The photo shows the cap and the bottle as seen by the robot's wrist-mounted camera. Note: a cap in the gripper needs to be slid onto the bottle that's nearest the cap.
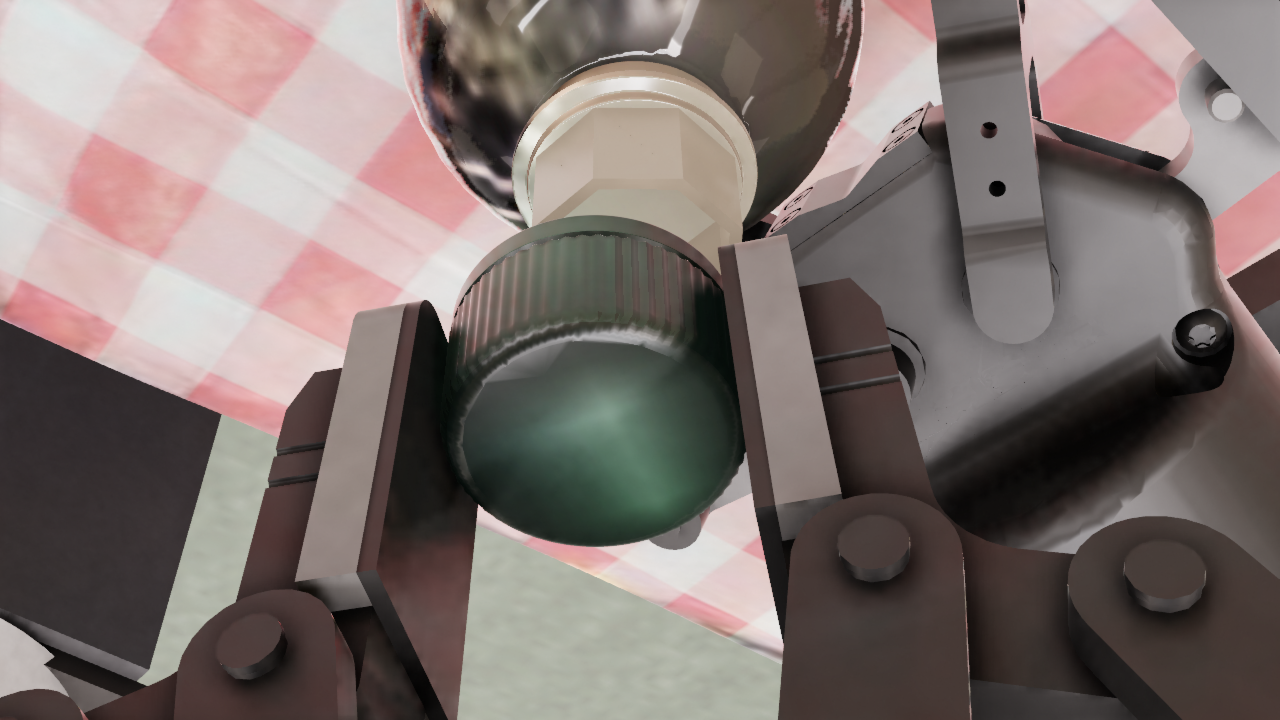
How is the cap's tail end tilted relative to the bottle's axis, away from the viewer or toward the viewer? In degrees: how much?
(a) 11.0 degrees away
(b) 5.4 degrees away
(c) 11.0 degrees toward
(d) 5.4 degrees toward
d
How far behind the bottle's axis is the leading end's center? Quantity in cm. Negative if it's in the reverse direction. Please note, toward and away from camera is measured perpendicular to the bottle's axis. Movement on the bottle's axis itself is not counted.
0.02
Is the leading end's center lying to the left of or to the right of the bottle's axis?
left
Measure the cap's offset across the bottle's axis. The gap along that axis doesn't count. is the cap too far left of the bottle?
yes
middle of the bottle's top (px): (636, 262)
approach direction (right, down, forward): [-0.01, -0.68, 0.73]
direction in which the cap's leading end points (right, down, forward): [-0.02, -0.61, 0.79]
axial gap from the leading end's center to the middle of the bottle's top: 1.16 cm
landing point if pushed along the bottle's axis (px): (596, 264)
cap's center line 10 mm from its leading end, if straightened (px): (594, 402)
